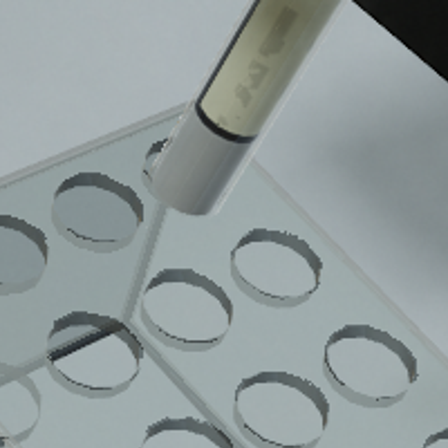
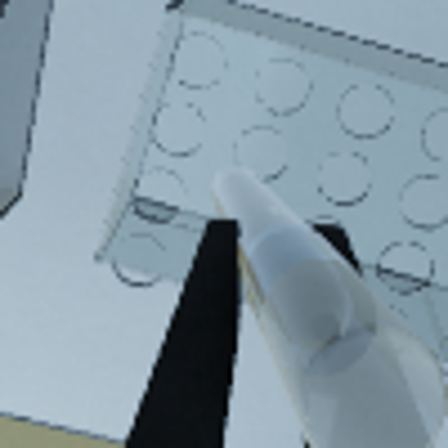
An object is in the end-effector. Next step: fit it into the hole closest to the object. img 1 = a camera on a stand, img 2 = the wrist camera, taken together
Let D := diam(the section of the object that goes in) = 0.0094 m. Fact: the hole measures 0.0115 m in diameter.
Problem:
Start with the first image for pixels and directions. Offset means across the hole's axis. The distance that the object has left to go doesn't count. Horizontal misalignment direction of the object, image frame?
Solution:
left

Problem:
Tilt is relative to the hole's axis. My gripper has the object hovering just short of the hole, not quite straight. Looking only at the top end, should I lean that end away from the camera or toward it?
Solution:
Toward the camera.

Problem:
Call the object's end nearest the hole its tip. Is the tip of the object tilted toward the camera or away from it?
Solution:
toward

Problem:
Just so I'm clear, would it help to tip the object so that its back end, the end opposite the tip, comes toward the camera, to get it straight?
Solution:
Yes

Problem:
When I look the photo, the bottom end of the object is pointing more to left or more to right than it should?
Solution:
left

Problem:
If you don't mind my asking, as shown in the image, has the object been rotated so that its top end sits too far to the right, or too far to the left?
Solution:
Its top end sits 11° too far to the right.
